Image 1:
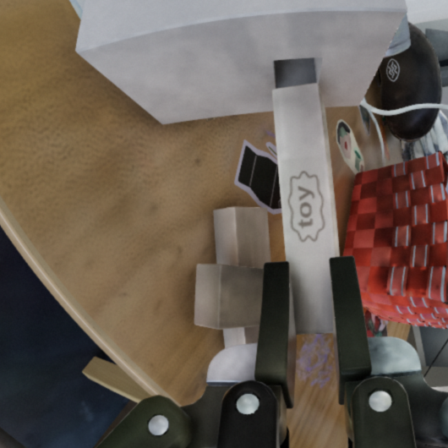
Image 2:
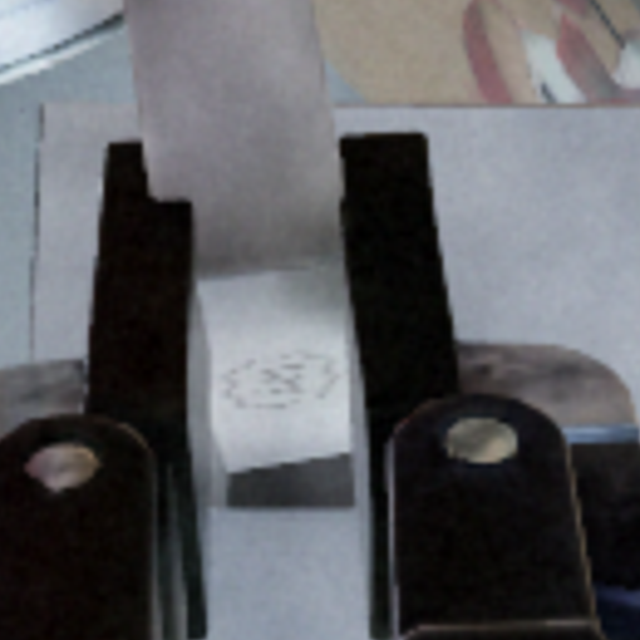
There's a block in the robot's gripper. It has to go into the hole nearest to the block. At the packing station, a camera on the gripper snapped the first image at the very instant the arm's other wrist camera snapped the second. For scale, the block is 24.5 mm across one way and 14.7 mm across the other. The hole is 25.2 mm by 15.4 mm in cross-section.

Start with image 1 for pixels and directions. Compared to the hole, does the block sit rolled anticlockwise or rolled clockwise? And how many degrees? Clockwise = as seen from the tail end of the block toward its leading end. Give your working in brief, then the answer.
Across its leading end, its midline runs from (279, 102) to (322, 96)
Matched to the hole, that would run from (278, 100) to (322, 97)
So it's rolled about 10° anticlockwise
So: anticlockwise, 10 degrees

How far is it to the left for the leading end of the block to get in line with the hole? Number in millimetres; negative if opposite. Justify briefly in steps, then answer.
Leading end at (300, 99), hole at (297, 76)
Gap along the axis ≈ 7.2 mm
Pushed straight in, it lands at (298, 80)
Its miss has a component of 1.3 px to the right
Scale that way ≈ 2.95 px/mm
Offset = 1.3 / 2.95 = 0.4 mm
So: 0.4

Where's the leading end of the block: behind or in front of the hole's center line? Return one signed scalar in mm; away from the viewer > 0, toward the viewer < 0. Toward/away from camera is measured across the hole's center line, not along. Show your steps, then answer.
Image 1: leading end at (300, 99), hole at (297, 76)
Image 2: leading end at (277, 346), hole at (284, 390)
Let g be the gap along the axis, d the offset away from image 1's camera, and s the offset to the right in image 1
s ≈ 0.4 mm
In image 1 it looks 7.8 mm out along the axis: 0.9 g + 0.44 d = 7.8
In image 2 it looks 4.6 mm out along the axis: 0.21 g + 0.97 d + 0.11 s = 4.6
Solving: g = 7.1 mm, d = 3.2 mm
So: 3.2

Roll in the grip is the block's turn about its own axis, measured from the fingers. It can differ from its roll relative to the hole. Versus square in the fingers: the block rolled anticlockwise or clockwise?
anticlockwise
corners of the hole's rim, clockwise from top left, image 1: (271, 60), (322, 57), (317, 89), (276, 92)
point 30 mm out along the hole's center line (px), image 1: (305, 162)
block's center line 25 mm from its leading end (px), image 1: (307, 170)
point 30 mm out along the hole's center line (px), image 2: (274, 323)
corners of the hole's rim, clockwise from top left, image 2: (214, 275), (358, 275), (357, 509), (209, 509)
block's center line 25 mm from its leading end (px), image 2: (266, 285)
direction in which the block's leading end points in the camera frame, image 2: [0.00, 0.31, 0.95]
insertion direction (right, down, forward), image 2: [-0.01, 0.30, 0.95]
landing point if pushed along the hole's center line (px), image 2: (279, 362)
